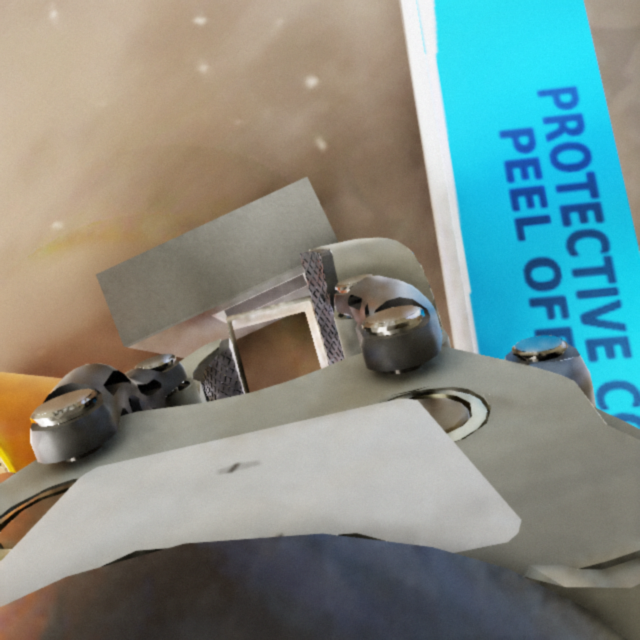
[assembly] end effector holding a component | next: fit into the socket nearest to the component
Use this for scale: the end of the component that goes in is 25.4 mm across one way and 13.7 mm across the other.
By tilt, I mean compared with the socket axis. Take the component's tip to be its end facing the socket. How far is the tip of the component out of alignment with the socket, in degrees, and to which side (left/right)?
8 degrees, right
